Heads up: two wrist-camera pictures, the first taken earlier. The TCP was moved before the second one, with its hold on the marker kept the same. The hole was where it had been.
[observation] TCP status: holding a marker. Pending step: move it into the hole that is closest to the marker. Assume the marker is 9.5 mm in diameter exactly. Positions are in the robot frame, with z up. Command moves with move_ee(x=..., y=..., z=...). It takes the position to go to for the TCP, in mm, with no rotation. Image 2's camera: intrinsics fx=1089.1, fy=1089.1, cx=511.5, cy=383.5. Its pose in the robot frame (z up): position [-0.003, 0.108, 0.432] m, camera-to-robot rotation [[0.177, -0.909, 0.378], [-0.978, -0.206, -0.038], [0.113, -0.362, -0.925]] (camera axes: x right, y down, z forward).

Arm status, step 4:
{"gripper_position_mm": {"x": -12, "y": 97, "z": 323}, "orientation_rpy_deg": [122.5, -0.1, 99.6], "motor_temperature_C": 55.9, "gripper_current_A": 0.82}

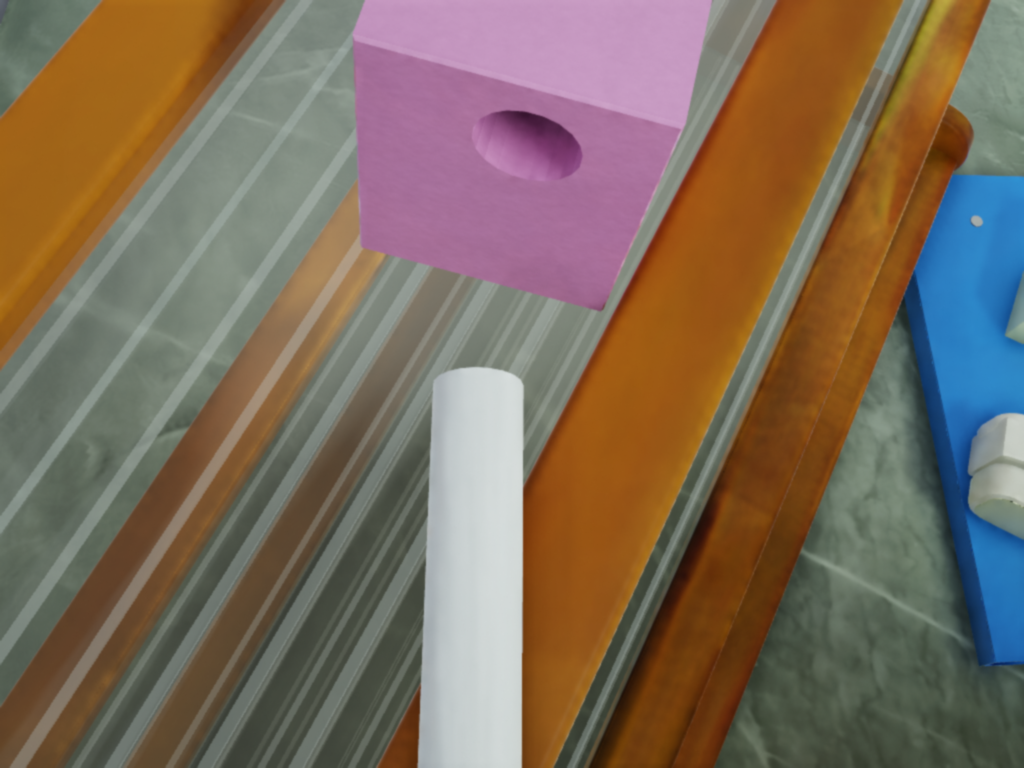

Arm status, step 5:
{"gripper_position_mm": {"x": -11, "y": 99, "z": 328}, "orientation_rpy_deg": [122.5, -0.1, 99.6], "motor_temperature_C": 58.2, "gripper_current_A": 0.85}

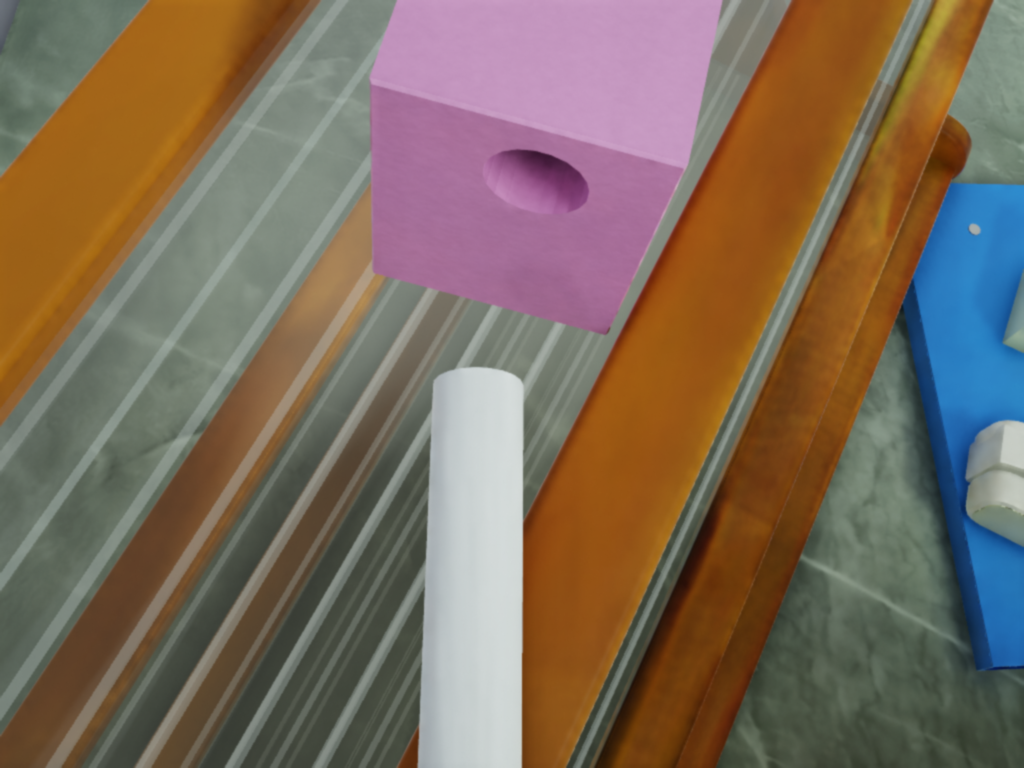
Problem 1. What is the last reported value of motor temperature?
58.2 C
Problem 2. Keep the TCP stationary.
move_ee(x=-11, y=99, z=328)
